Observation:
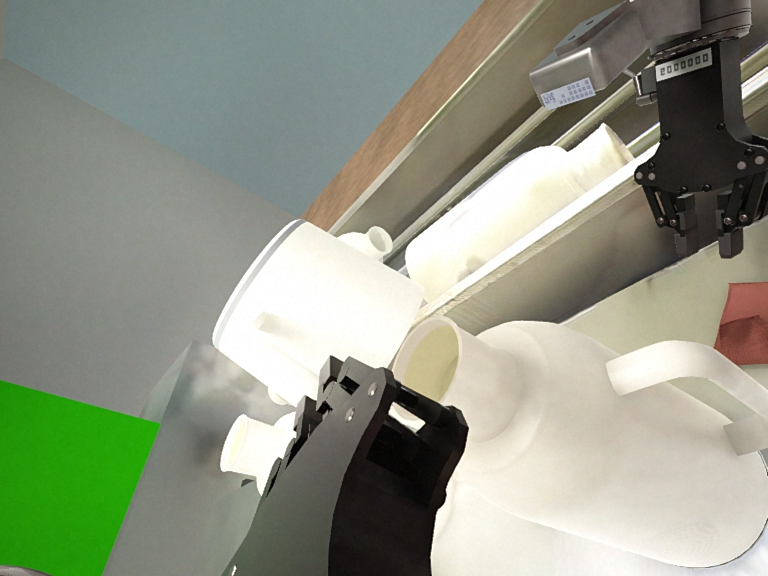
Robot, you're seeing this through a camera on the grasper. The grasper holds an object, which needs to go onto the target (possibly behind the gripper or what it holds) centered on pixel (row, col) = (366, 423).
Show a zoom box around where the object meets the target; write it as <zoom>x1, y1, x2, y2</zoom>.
<zoom>240, 210, 590, 560</zoom>
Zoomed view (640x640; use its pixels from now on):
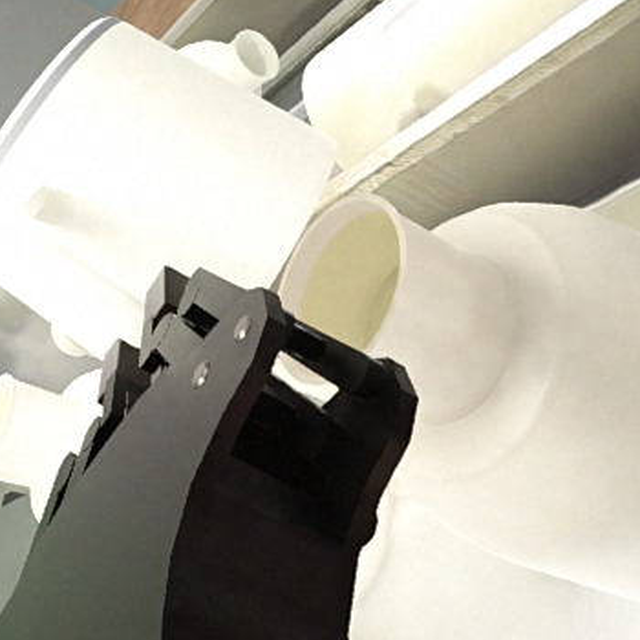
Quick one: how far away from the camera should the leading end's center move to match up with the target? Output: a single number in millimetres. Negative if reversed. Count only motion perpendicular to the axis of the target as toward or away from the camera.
-2.6
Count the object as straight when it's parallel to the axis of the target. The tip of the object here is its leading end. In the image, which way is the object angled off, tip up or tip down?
Tip down
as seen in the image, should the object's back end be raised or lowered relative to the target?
it should be lowered.
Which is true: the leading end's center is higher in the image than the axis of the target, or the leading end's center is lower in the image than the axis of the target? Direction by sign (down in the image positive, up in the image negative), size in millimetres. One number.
5.5
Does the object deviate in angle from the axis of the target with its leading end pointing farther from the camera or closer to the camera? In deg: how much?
Closer, 21°
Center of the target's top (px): (335, 285)
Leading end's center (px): (250, 268)
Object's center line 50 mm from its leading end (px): (107, 176)
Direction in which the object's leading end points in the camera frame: [0.83, 0.55, 0.07]
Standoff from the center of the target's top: 28.6 mm
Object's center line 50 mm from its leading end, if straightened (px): (101, 204)
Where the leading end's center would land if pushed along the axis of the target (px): (323, 299)
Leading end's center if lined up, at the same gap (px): (261, 252)
